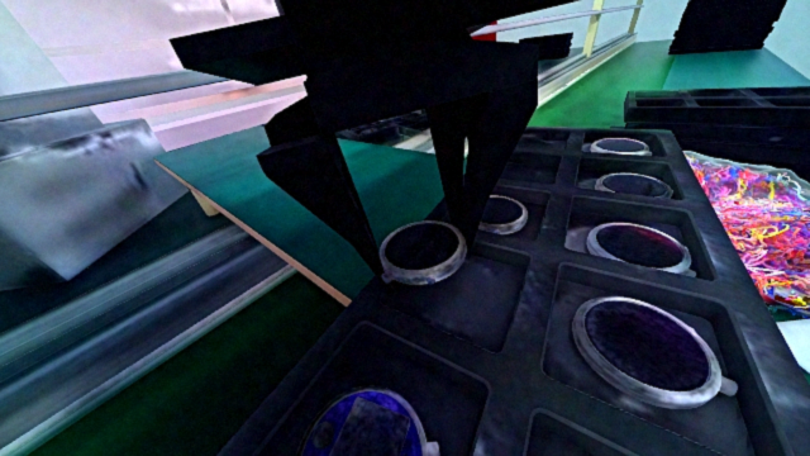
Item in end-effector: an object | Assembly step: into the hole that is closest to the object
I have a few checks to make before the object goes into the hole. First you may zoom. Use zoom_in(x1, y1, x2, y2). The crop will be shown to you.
zoom_in(300, 126, 630, 456)
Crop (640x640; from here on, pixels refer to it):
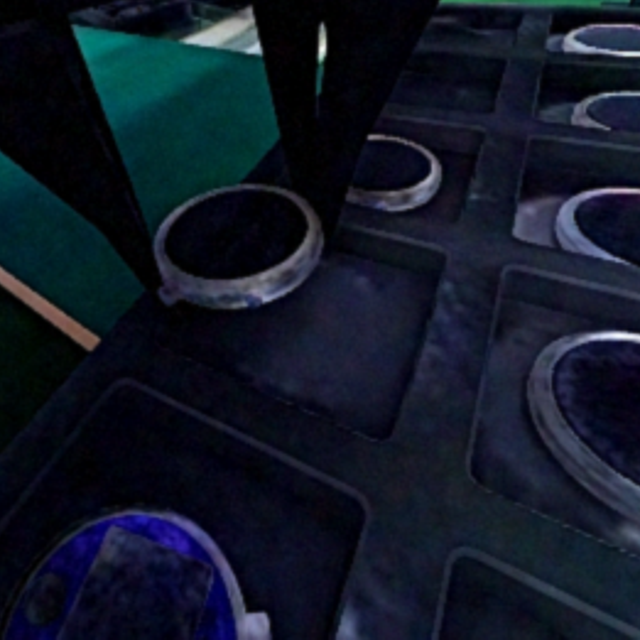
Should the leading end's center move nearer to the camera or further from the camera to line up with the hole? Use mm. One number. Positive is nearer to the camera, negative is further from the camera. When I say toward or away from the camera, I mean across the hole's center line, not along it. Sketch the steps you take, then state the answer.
Leading end at (238, 251), hole at (307, 292)
Gap along the axis ≈ 11.0 mm
Pushed straight in, it lands at (241, 280)
Its miss has a component of 14.4 px further from the camera
Scale that way ≈ 2.59 px/mm
Offset = 14.4 / 2.59 = 5.6 mm
Answer: 5.6
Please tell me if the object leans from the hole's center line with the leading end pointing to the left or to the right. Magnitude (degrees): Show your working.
Leading end at (238, 251)
10 mm back along its center line: (232, 222)
If it were straight, that would be at (235, 223)
The difference has a component of 3.0 px to the left
At about 3.79 px/mm, that's 3.0 / 3.79 = 0.8 mm
Its tail end leans asin(0.8 / 10) = 5° that way, so its leading end points to the right
Answer: Right, 5°
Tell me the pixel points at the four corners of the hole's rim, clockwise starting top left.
(258, 201), (451, 248), (391, 447), (147, 340)
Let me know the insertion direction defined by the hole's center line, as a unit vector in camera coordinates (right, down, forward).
[0.12, 0.81, 0.58]
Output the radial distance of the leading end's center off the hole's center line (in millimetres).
18.8 mm
